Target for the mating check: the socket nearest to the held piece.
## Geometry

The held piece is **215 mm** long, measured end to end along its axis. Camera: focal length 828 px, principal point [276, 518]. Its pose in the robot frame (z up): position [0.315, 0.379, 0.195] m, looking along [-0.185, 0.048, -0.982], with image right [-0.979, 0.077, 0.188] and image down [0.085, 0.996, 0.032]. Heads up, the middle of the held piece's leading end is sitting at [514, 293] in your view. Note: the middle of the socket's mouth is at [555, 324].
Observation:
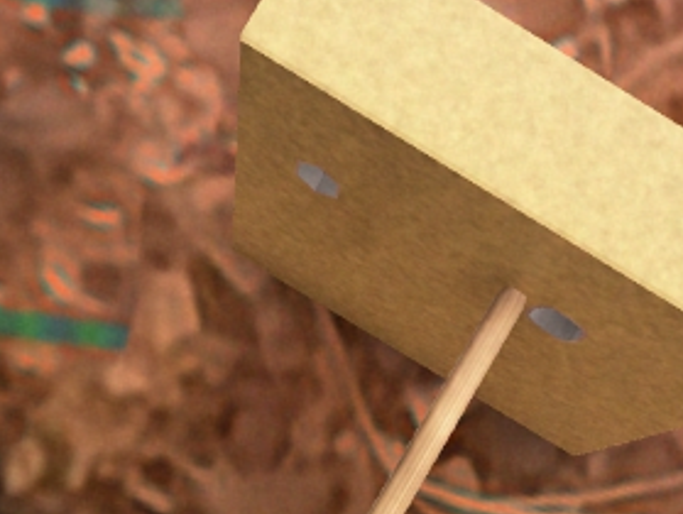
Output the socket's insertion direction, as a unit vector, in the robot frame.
[-0.58, -0.82, 0.00]
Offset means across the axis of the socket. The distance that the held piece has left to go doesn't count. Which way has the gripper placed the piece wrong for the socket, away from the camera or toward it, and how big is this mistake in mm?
Toward the camera, 5.8 mm.
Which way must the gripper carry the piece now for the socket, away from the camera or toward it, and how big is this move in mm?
Away from the camera, 5.8 mm.
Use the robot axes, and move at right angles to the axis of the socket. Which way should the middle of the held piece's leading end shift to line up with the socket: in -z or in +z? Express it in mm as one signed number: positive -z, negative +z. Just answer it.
2.6
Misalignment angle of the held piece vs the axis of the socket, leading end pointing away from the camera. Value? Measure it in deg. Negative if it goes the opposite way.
-3
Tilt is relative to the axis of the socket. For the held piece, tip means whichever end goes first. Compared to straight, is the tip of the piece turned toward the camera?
Yes
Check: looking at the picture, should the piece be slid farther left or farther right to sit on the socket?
Farther right
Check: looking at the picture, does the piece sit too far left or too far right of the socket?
Too far left
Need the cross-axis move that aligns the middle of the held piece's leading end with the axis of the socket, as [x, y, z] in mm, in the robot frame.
[-8.4, 6.0, -2.6]
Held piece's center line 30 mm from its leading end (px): [427, 442]
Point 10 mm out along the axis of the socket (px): [528, 371]
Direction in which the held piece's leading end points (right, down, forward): [0.50, -0.86, 0.01]
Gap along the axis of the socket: 0.9 mm
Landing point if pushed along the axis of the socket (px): [517, 288]
